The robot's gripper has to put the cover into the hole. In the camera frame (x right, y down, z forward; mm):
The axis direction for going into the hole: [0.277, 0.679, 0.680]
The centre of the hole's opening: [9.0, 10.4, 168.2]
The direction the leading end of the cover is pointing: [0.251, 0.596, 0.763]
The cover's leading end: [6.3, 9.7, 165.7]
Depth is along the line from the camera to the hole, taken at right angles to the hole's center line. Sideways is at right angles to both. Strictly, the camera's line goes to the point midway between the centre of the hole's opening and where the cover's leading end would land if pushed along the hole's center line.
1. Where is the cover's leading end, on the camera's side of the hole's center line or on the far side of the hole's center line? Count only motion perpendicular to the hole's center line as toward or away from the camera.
camera's side
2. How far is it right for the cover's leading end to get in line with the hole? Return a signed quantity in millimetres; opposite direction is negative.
+2.2
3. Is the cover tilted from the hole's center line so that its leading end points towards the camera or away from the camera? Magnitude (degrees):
away, 7 deg
